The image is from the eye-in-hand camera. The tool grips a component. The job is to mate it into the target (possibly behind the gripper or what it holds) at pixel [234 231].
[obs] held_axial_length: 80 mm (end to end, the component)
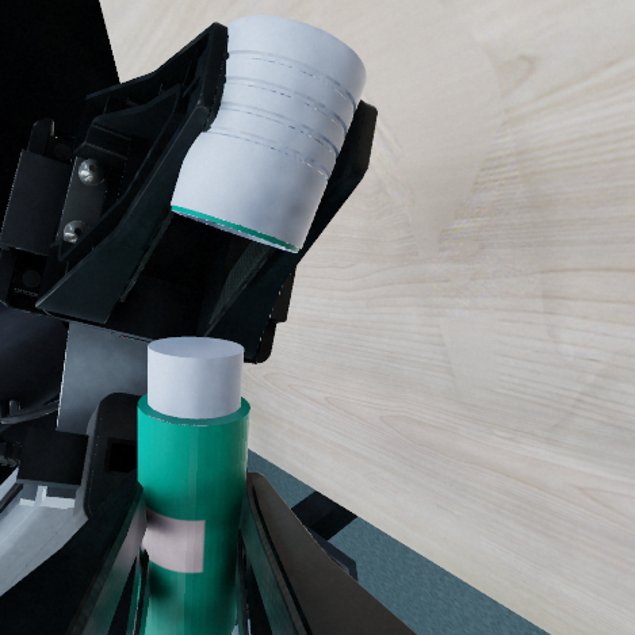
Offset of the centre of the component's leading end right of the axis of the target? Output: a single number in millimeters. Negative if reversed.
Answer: 0
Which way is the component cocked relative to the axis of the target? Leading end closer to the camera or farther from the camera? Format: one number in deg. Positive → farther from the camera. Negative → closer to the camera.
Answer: +1
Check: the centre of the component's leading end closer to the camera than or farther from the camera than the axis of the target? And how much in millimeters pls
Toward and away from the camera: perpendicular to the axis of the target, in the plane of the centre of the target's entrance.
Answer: Hard to tell from this view: somewhere between 13 mm closer and 17 mm farther. A closer look or another angle would help.
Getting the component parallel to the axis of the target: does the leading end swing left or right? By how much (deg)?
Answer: Right, 17 deg
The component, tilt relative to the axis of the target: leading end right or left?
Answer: Left
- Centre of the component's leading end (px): (196, 346)
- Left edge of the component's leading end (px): (148, 344)
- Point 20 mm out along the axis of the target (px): (199, 333)
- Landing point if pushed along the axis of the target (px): (235, 233)
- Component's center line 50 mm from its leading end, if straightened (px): (130, 538)
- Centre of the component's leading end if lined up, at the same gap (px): (193, 351)
